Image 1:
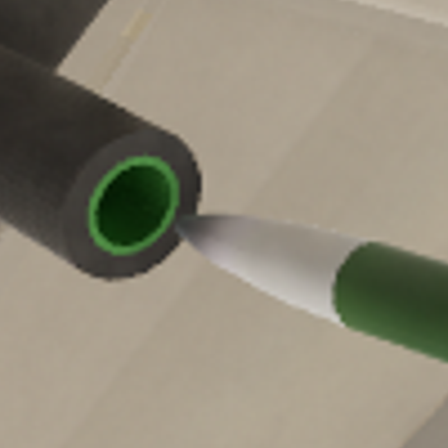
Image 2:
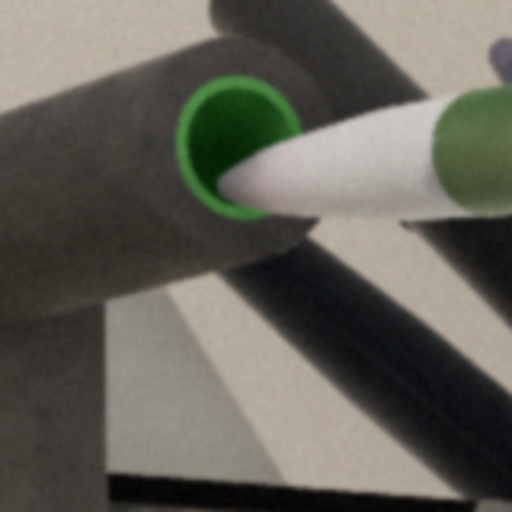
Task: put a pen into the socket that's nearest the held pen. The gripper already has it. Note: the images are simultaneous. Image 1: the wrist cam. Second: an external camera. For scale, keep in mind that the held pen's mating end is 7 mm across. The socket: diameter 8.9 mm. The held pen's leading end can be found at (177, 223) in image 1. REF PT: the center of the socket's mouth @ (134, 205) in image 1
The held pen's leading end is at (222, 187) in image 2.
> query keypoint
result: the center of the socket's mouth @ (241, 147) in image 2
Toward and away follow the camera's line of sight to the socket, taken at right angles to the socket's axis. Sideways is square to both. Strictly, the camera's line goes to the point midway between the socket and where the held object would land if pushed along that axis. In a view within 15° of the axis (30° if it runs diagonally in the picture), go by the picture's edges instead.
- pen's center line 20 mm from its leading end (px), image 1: (292, 260)
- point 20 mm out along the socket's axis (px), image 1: (239, 265)
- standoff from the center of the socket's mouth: 2.3 mm
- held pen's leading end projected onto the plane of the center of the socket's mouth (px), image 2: (207, 191)
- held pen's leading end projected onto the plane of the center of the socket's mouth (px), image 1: (166, 216)

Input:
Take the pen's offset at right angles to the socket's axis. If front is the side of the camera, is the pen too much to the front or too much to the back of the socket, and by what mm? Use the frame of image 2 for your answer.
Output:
Too much to the front, 3.8 mm.

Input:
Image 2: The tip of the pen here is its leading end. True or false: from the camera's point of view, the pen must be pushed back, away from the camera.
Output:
True

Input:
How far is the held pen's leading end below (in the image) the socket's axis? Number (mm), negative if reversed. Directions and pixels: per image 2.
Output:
2.4

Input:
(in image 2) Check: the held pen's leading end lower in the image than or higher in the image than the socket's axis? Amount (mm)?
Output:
2.4 mm lower

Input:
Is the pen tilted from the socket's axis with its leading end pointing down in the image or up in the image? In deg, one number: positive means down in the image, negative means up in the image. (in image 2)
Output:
-5

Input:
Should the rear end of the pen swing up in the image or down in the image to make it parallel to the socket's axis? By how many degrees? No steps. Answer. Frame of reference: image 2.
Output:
5 degrees up

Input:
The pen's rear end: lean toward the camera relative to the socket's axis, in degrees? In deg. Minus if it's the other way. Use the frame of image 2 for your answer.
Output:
-5

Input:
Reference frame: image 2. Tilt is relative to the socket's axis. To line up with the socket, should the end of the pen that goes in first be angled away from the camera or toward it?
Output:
away
